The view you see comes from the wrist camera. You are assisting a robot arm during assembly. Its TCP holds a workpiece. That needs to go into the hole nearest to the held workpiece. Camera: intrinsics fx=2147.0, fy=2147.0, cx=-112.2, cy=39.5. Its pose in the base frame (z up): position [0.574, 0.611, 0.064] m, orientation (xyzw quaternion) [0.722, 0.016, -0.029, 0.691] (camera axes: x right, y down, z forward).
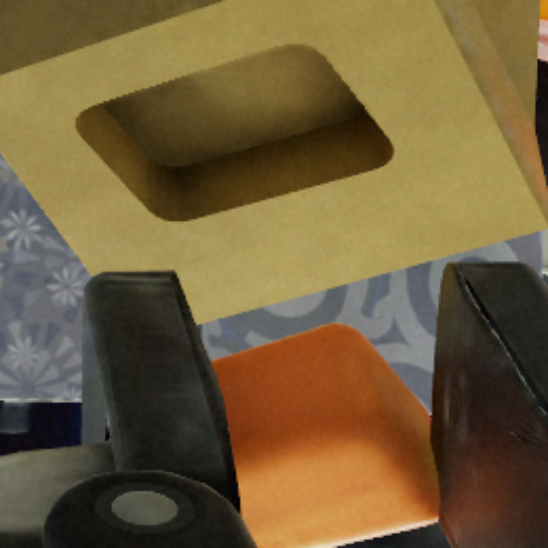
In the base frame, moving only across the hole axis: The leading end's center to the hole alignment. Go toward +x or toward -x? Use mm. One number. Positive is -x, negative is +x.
2.2
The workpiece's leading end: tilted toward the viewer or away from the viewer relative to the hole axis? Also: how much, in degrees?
away, 3°
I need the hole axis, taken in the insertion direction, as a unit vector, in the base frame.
[0.00, -0.67, -0.74]
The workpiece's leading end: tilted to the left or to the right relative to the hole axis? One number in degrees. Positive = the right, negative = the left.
0
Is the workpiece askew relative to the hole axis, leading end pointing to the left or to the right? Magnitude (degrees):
0°
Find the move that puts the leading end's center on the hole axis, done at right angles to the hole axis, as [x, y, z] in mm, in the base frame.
[-2.2, -0.3, 0.3]
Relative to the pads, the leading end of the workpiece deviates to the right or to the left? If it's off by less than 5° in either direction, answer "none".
none
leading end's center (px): (279, 393)
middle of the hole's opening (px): (234, 138)
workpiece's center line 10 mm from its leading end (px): (288, 489)
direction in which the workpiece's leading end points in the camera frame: [0.06, -0.67, 0.74]
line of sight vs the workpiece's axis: 51°
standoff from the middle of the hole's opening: 29.7 mm
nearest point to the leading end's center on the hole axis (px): (253, 394)
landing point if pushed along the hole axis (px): (257, 136)
